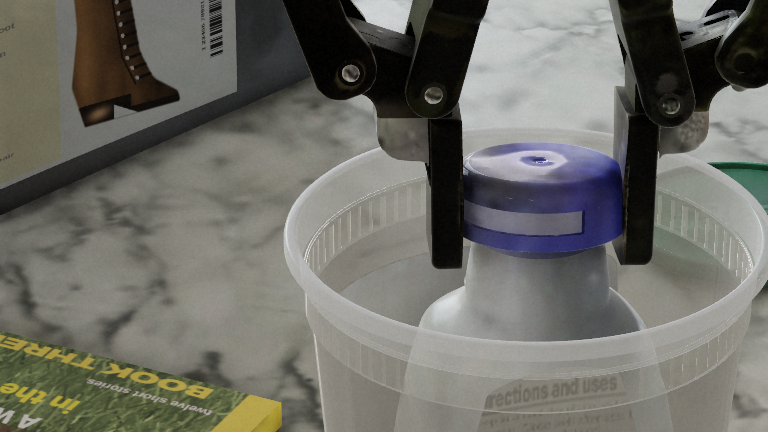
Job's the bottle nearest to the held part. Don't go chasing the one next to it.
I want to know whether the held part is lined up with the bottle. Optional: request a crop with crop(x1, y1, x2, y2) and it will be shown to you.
crop(370, 110, 630, 370)
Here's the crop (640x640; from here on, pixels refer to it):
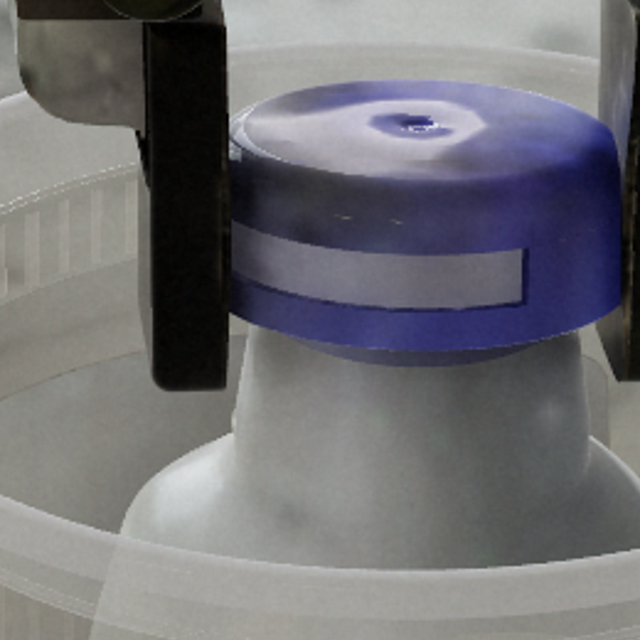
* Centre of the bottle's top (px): (415, 294)
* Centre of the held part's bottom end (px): (414, 284)
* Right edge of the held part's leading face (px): (627, 288)
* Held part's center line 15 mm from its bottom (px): (417, 132)
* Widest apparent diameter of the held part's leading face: 424 px
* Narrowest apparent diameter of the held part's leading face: 132 px
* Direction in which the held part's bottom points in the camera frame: [0.00, 0.95, 0.31]
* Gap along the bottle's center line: 3.6 mm
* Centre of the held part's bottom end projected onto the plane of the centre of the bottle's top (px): (413, 318)
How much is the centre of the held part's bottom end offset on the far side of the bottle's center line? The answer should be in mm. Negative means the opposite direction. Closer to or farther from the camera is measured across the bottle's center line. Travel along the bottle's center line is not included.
-5.0
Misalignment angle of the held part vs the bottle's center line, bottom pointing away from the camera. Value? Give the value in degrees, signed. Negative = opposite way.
-9
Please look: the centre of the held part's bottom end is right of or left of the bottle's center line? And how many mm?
Left, 0.1 mm
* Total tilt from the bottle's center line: 9°
